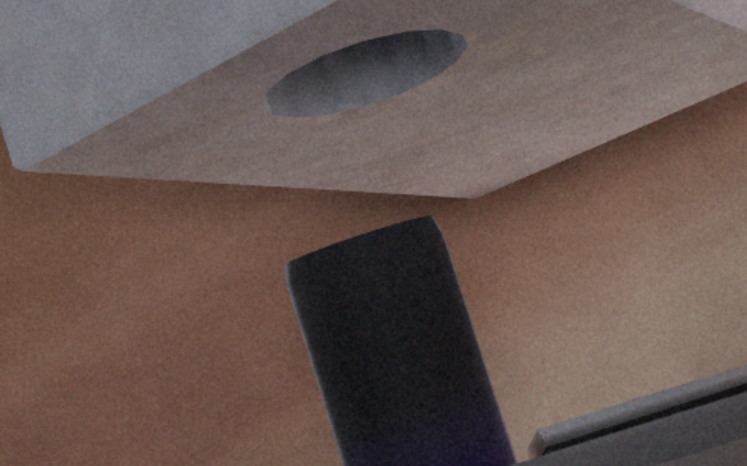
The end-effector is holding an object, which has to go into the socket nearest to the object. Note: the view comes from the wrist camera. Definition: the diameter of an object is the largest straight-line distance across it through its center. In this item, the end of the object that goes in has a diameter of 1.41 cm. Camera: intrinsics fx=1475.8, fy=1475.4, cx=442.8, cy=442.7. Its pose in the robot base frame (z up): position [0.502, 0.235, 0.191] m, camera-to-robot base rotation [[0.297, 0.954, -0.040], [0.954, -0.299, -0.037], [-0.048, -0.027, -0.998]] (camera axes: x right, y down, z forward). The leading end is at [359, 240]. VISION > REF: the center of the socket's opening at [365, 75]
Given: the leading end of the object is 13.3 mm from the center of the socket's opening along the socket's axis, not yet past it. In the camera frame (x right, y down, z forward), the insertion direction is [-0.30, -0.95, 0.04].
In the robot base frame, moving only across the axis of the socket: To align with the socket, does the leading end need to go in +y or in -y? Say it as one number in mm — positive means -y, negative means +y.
-4.7

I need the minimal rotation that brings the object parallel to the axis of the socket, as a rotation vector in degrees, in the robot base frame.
[0, -7, -1]
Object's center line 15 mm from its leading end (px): [415, 409]
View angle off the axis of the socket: 73°

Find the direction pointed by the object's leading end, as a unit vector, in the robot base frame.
[-0.99, -0.02, 0.12]
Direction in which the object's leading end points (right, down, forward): [-0.32, -0.95, -0.08]

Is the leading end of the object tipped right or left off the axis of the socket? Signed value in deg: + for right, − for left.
-1

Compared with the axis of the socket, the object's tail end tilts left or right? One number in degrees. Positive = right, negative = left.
1
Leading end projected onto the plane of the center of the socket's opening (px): [312, 91]

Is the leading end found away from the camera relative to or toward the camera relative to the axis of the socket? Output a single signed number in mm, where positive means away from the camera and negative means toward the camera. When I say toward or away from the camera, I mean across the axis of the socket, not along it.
-0.1
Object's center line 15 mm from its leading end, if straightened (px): [411, 410]
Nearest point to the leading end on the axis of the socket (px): [412, 224]

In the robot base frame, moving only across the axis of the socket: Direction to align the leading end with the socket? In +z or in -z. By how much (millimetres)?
-z, 0.3 mm

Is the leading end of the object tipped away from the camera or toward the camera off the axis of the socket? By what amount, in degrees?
Toward, 7°
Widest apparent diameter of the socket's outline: 214 px
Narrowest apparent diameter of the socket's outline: 62 px
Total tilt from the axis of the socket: 7°
